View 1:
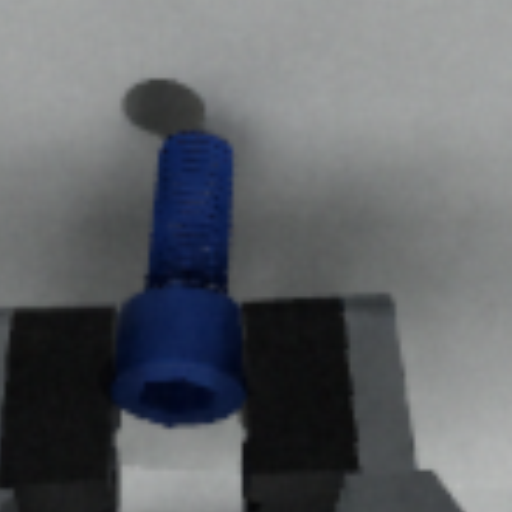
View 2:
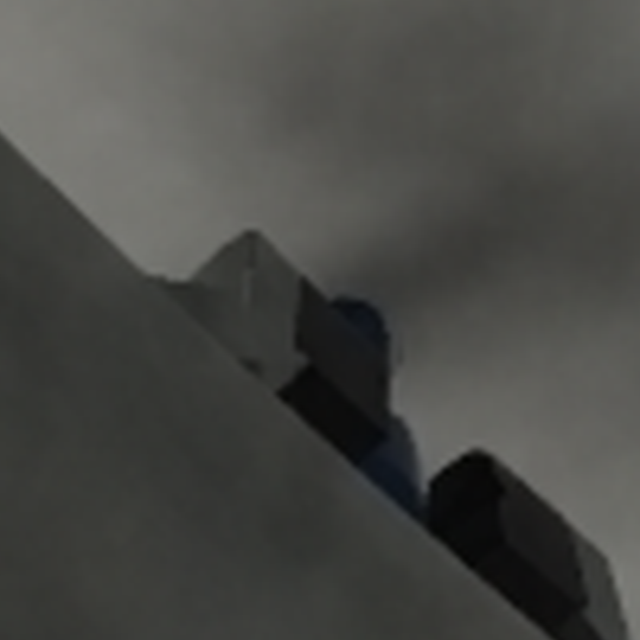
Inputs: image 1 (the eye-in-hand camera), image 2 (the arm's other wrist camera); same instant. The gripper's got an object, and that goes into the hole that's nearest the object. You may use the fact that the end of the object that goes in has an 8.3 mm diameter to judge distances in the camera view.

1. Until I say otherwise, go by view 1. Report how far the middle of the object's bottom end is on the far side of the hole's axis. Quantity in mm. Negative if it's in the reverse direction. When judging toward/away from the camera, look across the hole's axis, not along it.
+2.4

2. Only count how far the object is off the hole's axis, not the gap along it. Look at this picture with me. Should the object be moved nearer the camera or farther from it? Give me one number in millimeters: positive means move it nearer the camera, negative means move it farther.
+2.4 mm

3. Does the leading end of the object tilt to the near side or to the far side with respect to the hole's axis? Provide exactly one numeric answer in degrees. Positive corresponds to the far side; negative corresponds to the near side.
-4

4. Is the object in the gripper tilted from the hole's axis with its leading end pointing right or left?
Left
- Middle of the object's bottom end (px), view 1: [196, 151]
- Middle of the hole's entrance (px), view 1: [163, 108]
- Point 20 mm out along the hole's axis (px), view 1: [141, 258]
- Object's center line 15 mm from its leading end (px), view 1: [187, 270]
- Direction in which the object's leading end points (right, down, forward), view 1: [0.01, -0.70, 0.72]
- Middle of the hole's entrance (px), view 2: [353, 357]
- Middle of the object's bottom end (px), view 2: [343, 335]
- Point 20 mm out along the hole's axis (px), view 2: [345, 487]
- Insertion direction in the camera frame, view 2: [0.02, -0.34, 0.94]
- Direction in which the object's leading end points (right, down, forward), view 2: [-0.01, -0.28, 0.96]
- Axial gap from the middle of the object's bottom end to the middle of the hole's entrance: 3.5 mm
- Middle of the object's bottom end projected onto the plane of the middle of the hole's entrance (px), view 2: [344, 315]
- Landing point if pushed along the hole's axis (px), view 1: [199, 127]
